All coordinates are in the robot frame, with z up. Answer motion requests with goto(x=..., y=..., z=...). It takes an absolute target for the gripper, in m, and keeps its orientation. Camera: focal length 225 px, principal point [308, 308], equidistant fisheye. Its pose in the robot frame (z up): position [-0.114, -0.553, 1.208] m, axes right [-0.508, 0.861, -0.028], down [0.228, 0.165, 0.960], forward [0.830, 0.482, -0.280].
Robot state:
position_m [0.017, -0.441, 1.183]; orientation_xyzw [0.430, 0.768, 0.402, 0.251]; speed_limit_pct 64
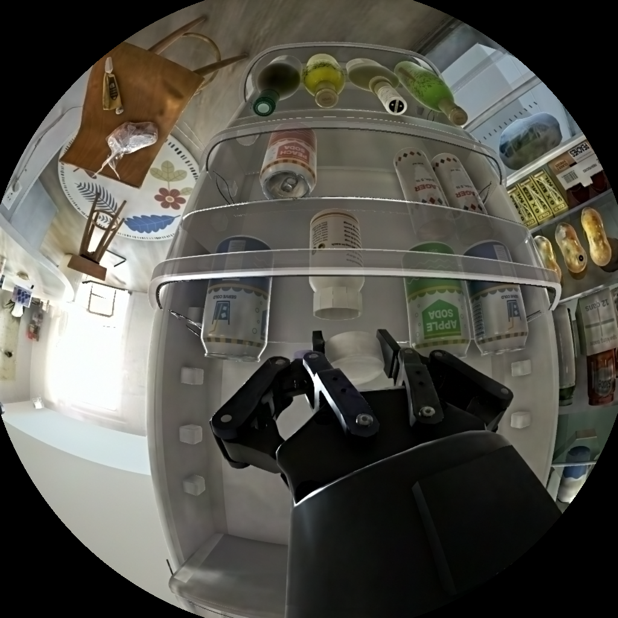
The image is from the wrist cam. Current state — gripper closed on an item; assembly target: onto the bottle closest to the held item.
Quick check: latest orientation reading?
[0.430, 0.768, 0.402, 0.251]
